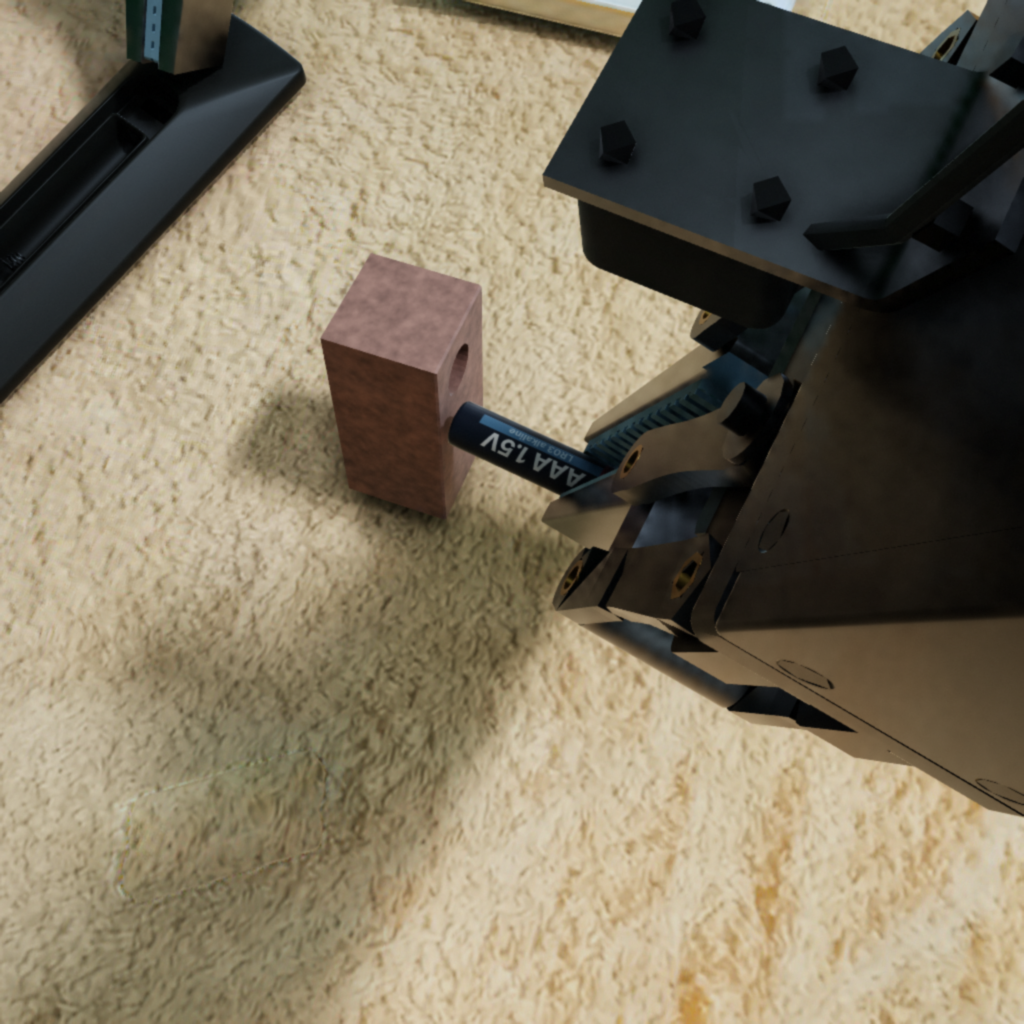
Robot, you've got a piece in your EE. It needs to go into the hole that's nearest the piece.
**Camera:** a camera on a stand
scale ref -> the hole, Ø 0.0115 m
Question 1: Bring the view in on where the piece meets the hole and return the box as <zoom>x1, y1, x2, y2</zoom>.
<zoom>370, 280, 630, 540</zoom>
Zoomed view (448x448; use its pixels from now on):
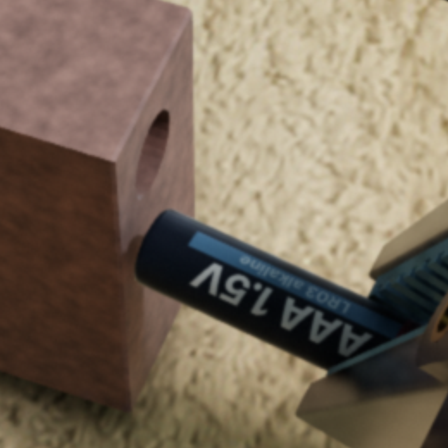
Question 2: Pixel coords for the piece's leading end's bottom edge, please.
x=134, y=281
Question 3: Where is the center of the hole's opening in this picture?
x=152, y=154
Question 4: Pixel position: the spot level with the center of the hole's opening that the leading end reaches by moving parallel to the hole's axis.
x=129, y=237
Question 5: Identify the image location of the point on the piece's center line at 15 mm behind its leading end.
x=256, y=292
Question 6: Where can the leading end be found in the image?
x=150, y=244
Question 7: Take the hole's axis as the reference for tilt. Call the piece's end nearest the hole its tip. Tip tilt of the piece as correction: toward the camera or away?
As correction, the tip should be tilted 3° toward the camera.
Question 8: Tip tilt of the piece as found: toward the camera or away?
As found, the tip is tilted 3° away from the camera.
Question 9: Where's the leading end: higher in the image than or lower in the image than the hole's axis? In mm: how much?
10.8 mm lower
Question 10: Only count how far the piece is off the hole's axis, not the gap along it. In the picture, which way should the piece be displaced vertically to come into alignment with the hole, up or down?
Up
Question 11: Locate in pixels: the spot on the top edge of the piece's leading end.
x=167, y=206
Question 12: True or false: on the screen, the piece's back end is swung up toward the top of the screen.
False
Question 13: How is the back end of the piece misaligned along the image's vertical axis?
Tilted down
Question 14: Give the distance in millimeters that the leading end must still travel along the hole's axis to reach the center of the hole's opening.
2.9 mm
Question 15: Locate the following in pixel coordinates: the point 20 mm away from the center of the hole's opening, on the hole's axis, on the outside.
x=303, y=200
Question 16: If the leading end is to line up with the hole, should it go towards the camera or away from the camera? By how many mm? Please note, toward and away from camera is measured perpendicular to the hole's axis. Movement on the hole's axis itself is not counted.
0.9 mm towards
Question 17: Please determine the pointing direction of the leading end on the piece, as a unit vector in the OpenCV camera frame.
[-0.88, -0.42, 0.20]
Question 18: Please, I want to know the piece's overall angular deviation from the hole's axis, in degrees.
7
